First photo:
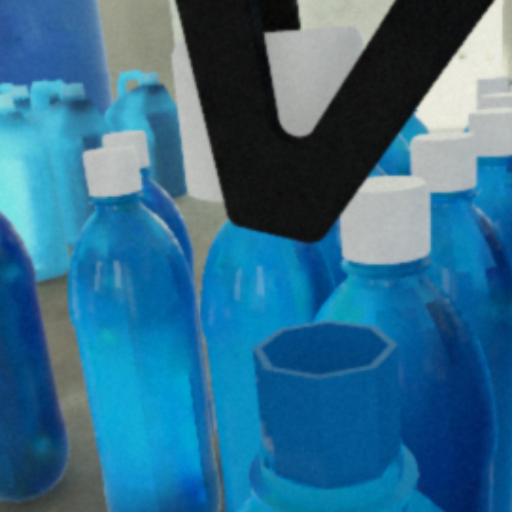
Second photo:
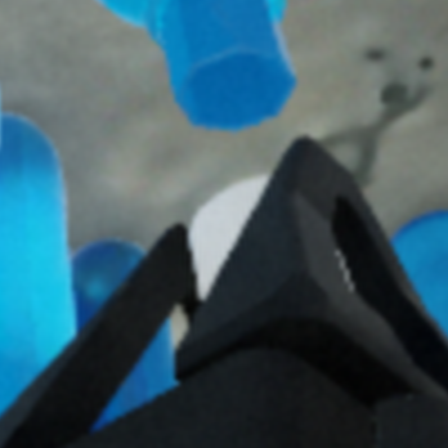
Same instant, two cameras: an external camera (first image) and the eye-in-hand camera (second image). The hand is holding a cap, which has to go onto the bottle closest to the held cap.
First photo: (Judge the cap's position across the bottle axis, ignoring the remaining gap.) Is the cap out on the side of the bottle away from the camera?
Yes

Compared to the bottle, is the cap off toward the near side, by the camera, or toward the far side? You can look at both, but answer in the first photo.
Toward the far side, 6 mm.

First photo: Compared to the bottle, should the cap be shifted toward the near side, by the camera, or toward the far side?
Toward the near side, 6 mm.

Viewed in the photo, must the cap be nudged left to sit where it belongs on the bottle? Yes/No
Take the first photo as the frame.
No

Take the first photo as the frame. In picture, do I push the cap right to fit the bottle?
Yes

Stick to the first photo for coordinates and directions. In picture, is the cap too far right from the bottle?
No
